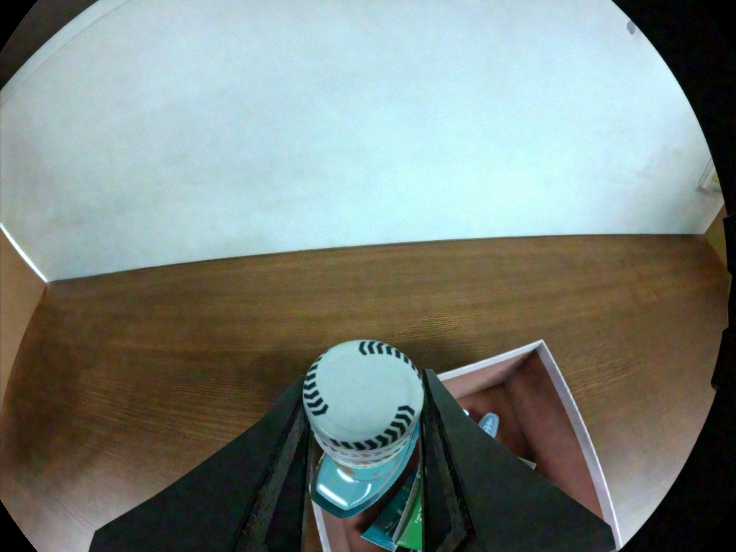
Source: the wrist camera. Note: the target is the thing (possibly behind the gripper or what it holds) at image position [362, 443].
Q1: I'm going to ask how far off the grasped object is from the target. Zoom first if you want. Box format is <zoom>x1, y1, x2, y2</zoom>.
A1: <zoom>270, 340, 430, 500</zoom>
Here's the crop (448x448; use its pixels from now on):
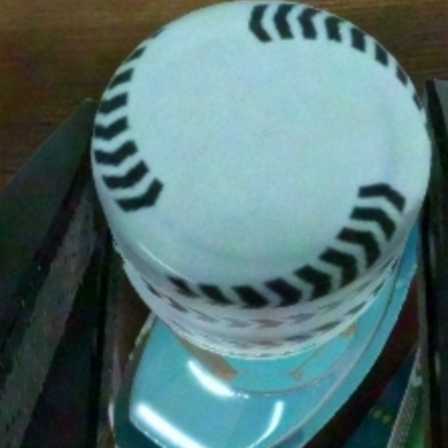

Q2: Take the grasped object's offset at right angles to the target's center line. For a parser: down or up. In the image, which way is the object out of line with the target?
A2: up

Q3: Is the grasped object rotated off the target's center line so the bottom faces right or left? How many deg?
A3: left, 4 deg

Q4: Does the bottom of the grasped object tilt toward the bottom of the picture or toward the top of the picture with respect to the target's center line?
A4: down

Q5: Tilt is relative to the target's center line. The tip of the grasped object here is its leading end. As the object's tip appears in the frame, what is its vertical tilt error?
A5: Tip tilted down
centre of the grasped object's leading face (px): (257,236)
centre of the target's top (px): (259,290)
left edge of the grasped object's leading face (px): (127,230)
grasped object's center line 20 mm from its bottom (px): (259,185)
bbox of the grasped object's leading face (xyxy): [127, 121, 386, 360]
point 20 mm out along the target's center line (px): (248,270)
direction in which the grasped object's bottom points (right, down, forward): [-0.03, 0.70, 0.72]
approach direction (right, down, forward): [0.04, 0.62, 0.78]

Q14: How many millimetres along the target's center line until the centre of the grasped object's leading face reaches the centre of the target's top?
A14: Hard to tell from nearly end-on: roughly 0 to 11 mm. A look from the side would help.
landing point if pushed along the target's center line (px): (260,243)
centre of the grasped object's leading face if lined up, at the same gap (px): (256,285)
